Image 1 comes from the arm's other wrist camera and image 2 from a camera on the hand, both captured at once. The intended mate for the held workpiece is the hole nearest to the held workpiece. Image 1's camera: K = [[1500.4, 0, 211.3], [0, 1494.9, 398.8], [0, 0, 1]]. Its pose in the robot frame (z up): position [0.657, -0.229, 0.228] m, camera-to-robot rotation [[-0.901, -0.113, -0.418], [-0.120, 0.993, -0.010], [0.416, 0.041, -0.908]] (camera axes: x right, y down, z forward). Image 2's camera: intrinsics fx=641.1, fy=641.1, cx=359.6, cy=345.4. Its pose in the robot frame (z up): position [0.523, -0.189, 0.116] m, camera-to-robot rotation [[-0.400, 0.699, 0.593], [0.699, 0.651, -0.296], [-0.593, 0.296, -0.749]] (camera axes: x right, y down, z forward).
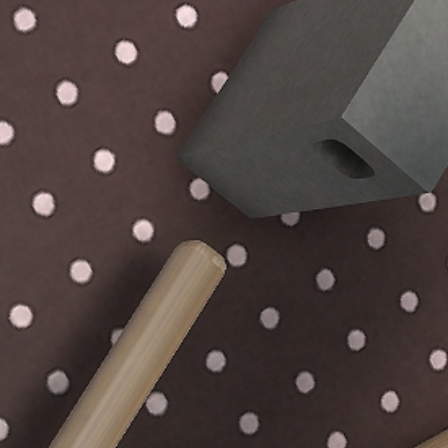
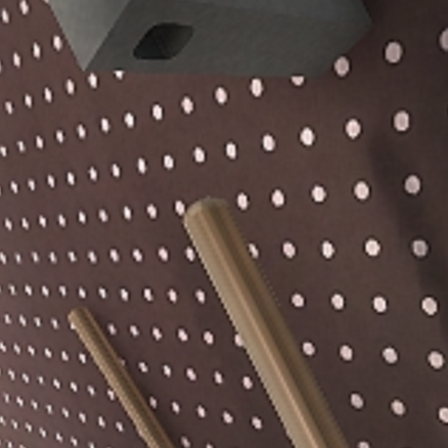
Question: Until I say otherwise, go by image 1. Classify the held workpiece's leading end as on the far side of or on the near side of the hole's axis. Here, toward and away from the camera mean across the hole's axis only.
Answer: near side

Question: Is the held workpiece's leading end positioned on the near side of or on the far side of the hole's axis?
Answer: near side

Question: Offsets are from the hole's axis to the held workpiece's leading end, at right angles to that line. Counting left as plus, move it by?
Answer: -9 mm

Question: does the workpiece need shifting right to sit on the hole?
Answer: yes

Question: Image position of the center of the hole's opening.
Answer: (343, 159)

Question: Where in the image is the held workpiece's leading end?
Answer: (207, 249)

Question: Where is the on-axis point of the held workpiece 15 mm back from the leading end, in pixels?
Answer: (147, 343)

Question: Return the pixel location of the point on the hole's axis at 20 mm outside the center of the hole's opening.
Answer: (268, 278)

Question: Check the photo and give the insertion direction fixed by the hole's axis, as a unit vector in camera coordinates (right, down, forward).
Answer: [0.52, -0.83, 0.20]

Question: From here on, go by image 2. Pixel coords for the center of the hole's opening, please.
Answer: (164, 42)

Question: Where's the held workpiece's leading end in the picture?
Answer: (201, 204)

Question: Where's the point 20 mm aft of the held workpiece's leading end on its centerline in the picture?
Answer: (257, 316)

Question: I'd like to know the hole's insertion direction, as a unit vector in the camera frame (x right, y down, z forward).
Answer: [-0.44, -0.90, -0.01]

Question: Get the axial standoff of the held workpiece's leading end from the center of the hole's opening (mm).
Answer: 22

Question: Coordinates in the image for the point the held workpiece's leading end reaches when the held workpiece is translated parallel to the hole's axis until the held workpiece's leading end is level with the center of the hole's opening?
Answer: (140, 80)

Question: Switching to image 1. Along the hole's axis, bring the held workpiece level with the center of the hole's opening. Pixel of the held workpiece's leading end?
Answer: (291, 117)
